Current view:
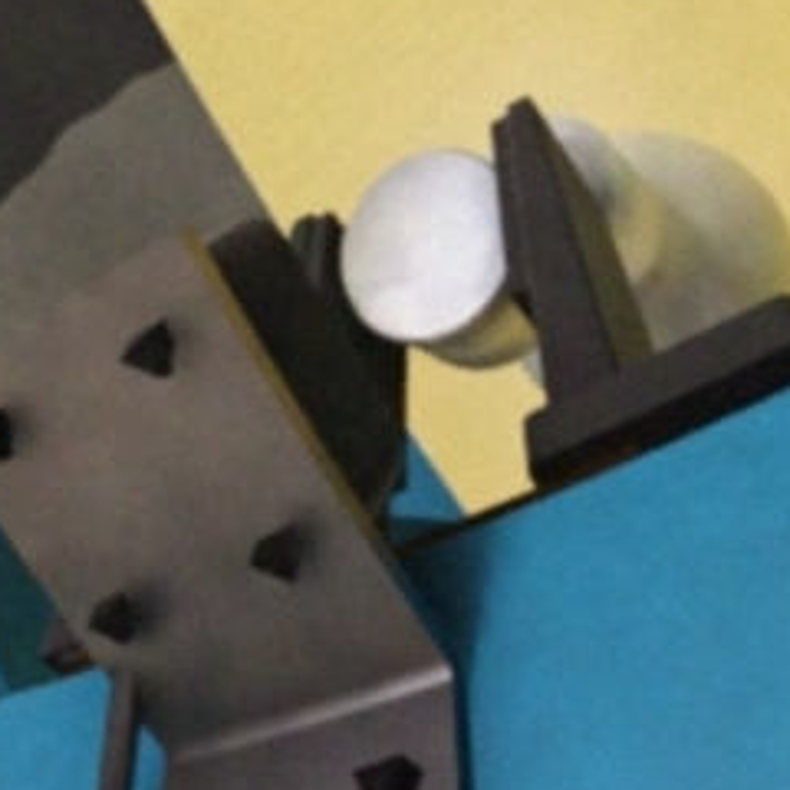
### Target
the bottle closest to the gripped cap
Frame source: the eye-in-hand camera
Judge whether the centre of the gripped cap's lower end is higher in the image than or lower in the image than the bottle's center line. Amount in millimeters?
Lower, 15 mm
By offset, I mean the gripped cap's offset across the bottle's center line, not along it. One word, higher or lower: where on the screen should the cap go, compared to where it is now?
higher
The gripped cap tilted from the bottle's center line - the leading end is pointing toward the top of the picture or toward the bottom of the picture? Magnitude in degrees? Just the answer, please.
Down, 1°
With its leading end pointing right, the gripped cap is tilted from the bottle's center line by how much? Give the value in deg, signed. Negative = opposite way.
1
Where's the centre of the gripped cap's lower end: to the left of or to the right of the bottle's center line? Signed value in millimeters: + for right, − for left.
-8
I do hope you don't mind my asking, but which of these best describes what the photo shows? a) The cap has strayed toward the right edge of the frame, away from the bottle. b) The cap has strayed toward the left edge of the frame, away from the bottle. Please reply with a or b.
b
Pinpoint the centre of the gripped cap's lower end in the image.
x=489, y=282
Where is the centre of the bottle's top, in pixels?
x=544, y=192
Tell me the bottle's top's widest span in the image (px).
167 px
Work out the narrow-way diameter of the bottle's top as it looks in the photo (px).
146 px
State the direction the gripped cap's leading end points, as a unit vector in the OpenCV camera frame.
[0.37, 0.33, 0.87]
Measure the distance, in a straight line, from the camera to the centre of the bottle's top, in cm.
17.5 cm
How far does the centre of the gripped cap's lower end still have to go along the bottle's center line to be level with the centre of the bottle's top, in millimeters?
4 mm
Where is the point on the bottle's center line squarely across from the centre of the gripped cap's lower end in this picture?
x=536, y=185
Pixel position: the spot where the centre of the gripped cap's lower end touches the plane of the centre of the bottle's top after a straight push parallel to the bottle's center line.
x=498, y=288
